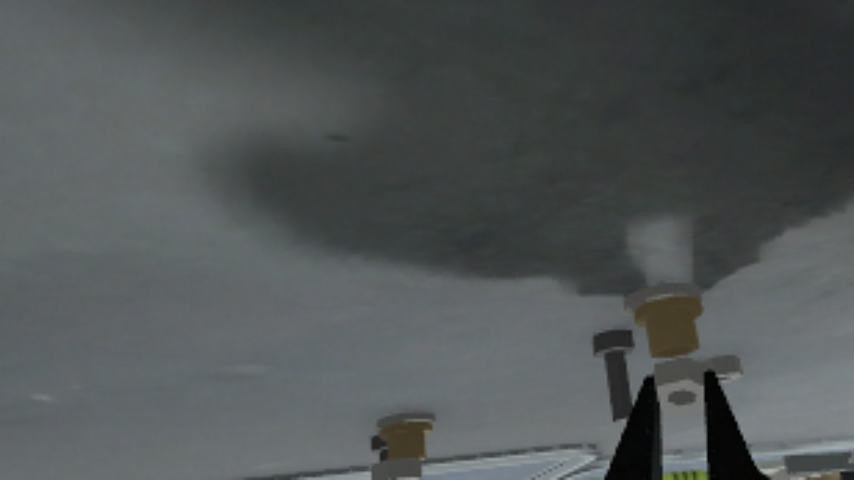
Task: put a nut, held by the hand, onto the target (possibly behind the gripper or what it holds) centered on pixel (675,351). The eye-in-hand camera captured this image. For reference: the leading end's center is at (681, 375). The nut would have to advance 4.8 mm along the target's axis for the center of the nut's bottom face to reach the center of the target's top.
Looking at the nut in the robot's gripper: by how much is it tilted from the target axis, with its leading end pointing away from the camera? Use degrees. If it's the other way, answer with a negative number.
21
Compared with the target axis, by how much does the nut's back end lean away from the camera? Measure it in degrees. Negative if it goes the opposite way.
-21
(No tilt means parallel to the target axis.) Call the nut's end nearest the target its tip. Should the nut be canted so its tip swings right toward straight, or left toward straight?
Left
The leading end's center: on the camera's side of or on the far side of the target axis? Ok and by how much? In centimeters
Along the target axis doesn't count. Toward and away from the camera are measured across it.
Unclear from this view: somewhere between 0.7 cm to the camera's side and 0.4 cm to the far side. I'd look again from closer, or from another side.
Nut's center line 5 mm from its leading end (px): (681, 397)
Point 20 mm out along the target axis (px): (693, 456)
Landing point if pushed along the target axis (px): (676, 351)
